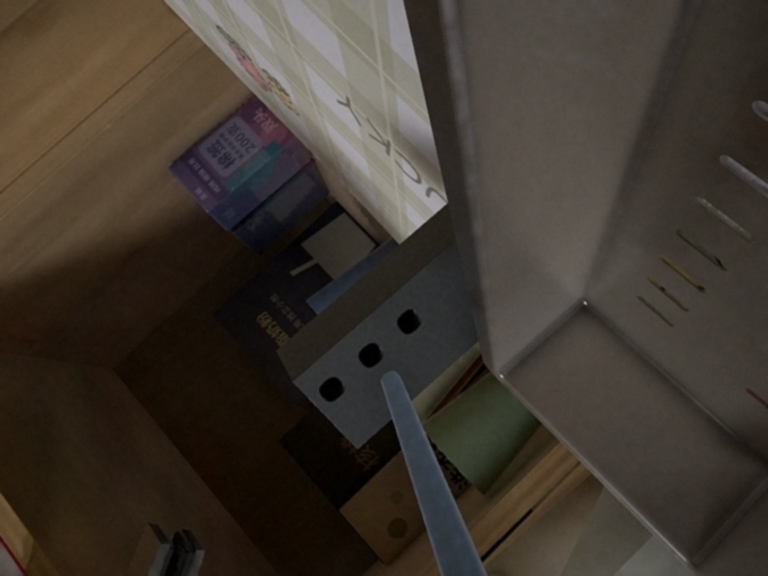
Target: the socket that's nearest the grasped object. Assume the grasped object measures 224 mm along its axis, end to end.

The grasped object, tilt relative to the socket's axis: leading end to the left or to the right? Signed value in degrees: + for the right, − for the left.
+11.5
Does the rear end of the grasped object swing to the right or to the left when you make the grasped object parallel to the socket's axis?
Right
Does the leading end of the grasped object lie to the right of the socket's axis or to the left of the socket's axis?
Left
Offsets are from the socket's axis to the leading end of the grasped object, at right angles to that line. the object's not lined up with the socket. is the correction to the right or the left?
to the right
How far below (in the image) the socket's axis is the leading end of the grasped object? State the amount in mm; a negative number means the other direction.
-3
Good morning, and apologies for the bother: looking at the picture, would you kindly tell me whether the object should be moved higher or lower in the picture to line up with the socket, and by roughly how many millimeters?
Lower, by 3 mm
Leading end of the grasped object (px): [390, 379]
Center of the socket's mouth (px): [370, 355]
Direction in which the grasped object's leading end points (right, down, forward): [-0.14, -0.27, 0.95]
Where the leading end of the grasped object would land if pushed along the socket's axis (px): [362, 346]
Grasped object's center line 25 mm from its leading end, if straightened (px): [429, 422]
